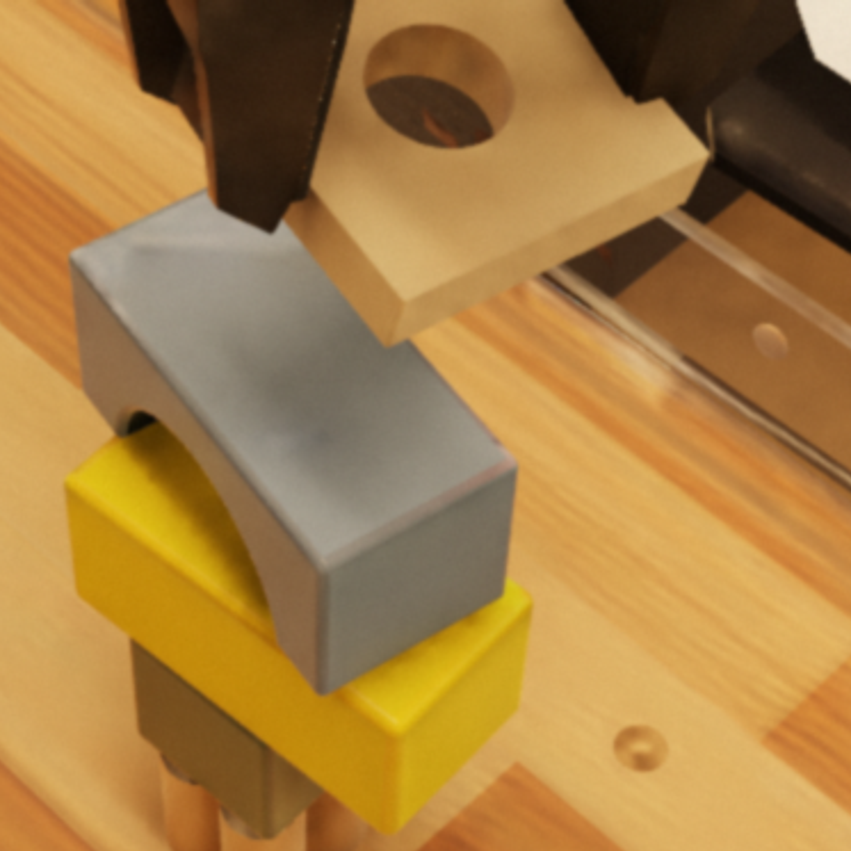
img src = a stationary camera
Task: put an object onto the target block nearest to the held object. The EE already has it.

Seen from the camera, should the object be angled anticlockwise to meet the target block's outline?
No
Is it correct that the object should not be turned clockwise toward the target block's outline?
No
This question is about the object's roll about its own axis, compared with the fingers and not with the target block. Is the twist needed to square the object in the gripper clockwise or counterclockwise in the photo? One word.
clockwise
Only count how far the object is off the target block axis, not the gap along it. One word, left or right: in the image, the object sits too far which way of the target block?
right
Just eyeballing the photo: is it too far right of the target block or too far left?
It's too far right.
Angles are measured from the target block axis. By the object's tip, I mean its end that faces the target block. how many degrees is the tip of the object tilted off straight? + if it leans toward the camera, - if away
-6°
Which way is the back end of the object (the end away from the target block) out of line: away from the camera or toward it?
Toward it
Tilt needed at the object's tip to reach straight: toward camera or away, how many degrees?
Toward, 6°
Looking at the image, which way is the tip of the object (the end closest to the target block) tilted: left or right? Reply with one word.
left
